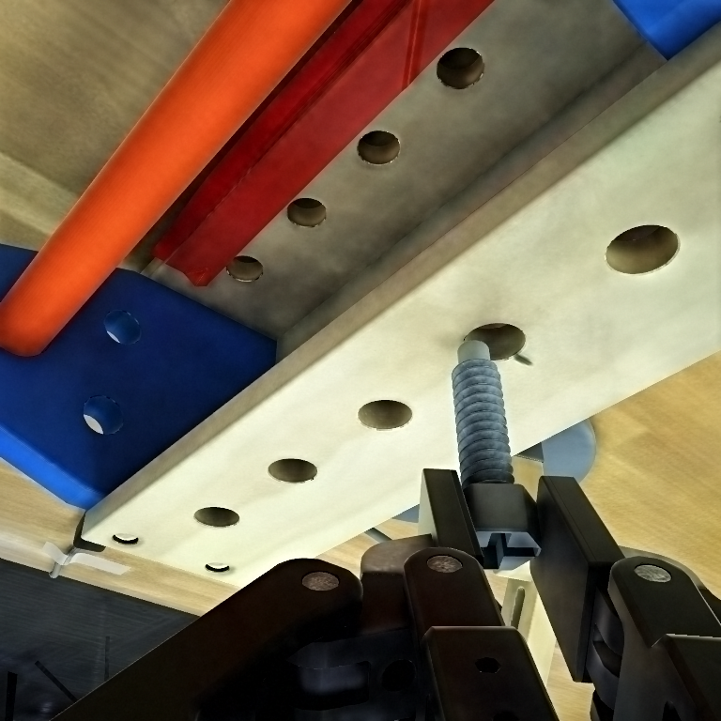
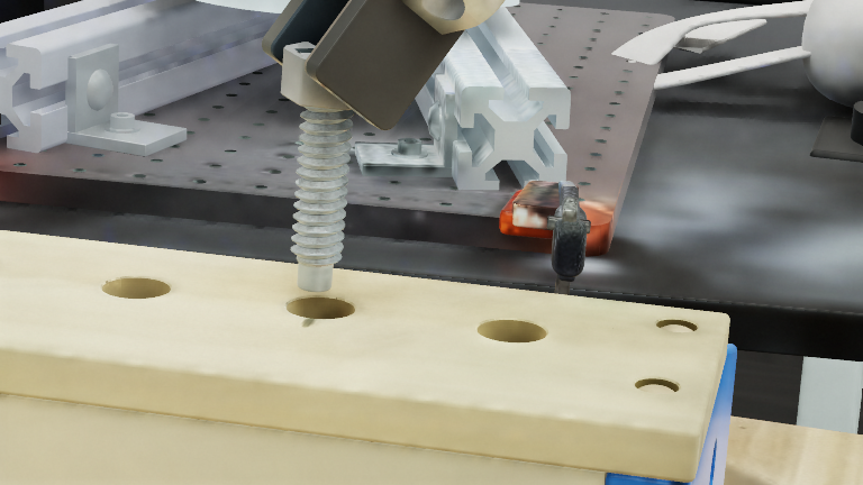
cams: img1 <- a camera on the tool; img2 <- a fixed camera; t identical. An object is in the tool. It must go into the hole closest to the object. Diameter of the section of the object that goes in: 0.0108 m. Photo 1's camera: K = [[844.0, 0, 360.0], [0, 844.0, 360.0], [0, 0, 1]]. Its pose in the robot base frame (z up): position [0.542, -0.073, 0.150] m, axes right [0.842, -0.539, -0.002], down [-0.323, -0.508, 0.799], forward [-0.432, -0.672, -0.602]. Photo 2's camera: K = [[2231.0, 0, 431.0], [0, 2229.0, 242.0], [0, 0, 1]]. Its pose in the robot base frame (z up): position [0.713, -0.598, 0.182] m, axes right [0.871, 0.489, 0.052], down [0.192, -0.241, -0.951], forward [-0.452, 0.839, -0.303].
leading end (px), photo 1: (472, 349)
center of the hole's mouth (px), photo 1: (494, 343)
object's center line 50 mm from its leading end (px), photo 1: (494, 545)
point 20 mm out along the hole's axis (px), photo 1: (503, 414)
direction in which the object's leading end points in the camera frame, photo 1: [0.00, -0.78, 0.63]
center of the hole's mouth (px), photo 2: (320, 307)
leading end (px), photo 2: (314, 287)
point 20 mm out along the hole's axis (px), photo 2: (324, 216)
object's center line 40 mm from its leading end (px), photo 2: (327, 103)
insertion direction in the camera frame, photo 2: [-0.05, 0.95, 0.30]
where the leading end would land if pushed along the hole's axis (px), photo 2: (313, 298)
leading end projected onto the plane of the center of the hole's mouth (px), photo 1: (472, 340)

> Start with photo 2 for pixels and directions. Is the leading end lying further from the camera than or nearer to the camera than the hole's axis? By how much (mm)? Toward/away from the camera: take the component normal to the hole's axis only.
further, 5.2 mm

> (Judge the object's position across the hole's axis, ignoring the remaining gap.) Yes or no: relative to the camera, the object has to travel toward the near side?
Yes

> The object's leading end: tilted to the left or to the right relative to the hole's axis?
left

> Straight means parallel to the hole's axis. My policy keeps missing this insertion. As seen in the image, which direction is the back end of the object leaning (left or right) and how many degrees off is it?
Right, 2 degrees
